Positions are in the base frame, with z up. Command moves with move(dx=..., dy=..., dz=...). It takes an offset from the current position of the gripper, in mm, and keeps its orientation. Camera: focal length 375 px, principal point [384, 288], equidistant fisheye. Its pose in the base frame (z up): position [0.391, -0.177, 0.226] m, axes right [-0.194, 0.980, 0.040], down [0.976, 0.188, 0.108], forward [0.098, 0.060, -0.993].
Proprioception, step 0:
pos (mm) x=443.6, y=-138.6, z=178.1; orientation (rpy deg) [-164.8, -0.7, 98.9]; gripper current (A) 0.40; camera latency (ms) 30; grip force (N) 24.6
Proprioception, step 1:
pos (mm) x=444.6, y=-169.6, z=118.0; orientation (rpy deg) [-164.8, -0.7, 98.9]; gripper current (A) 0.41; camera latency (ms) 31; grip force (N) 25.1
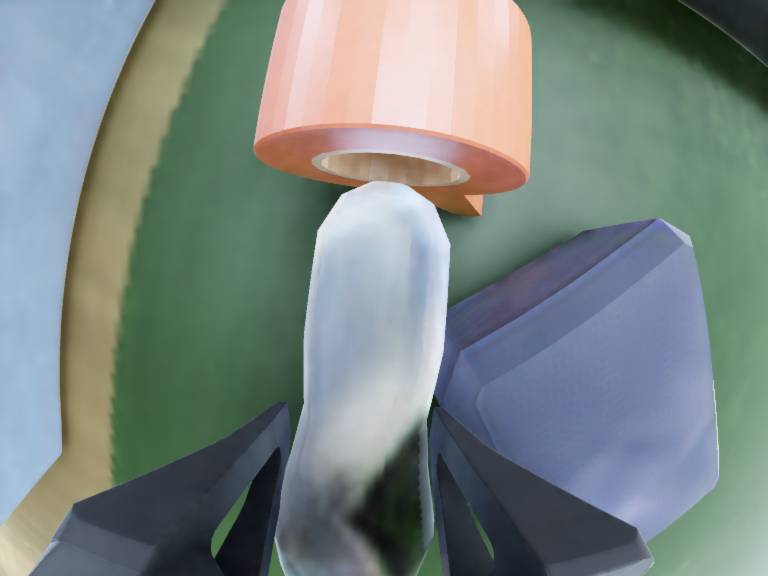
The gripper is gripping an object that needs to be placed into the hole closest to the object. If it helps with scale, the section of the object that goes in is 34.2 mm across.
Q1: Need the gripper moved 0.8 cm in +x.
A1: move(dx=8.0, dy=0.0, dz=0.0)
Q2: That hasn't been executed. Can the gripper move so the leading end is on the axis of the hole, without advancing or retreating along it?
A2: move(dx=0.0, dy=-0.2, dz=2.2)
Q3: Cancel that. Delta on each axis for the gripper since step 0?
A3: x=1.0, y=-31.0, z=-60.1
